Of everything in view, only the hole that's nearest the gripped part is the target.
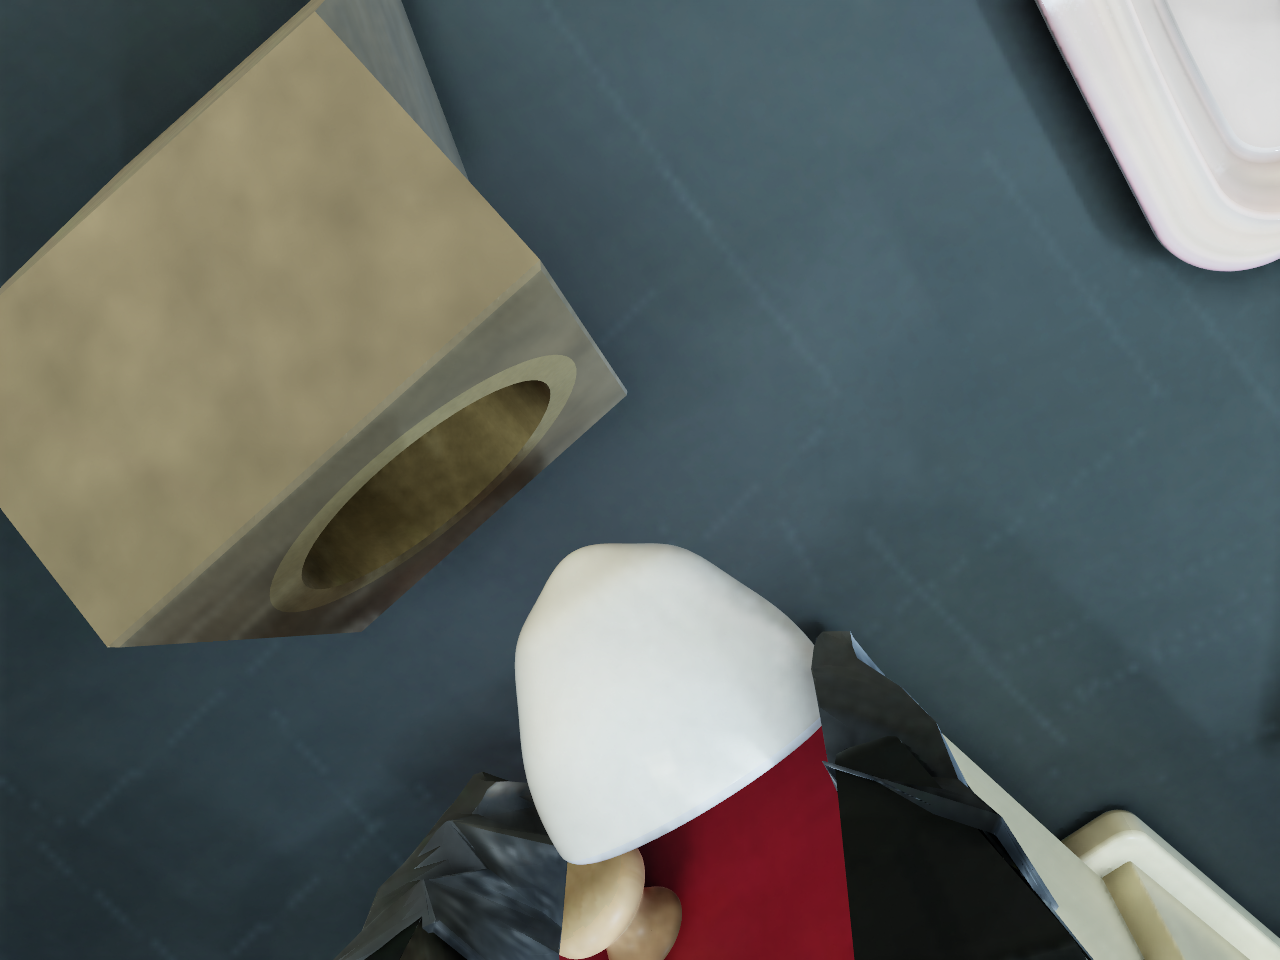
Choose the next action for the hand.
Tilt the gripped part's tail end 10° to the right and 6° nearer to the camera, pivoting on its leading end. Move the gripped part 8.2 mm to the left and 5.9 mm further from the camera. Then slide it straight in.
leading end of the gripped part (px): [572, 552]
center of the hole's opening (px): [431, 487]
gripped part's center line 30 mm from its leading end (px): [699, 765]
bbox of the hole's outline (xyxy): [301, 380, 550, 589]
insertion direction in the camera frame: [-0.66, -0.74, 0.15]
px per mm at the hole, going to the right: 7.8
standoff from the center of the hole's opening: 19.3 mm
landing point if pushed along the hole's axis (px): [472, 436]
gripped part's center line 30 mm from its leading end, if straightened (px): [735, 740]
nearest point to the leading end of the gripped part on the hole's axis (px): [527, 599]
